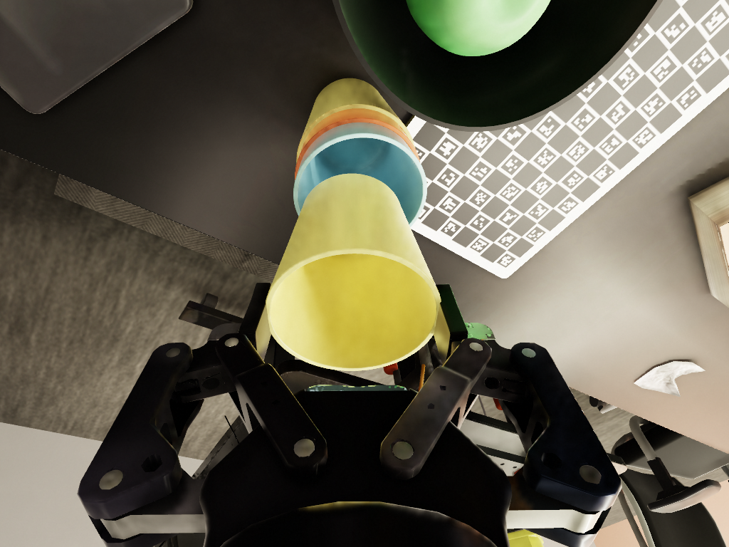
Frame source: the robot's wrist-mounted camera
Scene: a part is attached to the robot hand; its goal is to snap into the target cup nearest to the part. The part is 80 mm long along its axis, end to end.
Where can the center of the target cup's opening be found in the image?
x=361, y=197

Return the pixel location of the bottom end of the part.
x=351, y=216

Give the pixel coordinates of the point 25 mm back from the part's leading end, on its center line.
x=352, y=242

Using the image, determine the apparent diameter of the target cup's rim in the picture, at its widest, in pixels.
126

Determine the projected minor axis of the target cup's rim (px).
108

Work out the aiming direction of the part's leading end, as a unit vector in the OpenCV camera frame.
[-0.03, -0.66, 0.75]

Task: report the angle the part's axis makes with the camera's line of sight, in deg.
34

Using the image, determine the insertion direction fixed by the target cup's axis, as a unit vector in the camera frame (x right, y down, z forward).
[-0.09, -0.67, 0.74]

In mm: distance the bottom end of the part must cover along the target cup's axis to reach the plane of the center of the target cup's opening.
7 mm

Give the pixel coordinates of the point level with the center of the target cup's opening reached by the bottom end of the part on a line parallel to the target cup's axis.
x=351, y=210

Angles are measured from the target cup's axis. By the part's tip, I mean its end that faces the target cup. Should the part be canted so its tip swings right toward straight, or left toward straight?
Left

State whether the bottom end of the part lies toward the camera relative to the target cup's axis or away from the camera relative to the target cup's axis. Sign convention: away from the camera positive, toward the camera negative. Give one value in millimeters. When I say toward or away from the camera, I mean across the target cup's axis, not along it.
8

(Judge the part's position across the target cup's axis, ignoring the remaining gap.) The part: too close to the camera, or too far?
Too far

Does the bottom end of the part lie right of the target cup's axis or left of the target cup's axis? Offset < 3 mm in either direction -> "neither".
left

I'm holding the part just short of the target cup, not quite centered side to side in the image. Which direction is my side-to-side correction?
Rightward.

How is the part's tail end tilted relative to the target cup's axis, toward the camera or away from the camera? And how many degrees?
1° toward

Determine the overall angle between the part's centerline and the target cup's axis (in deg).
3
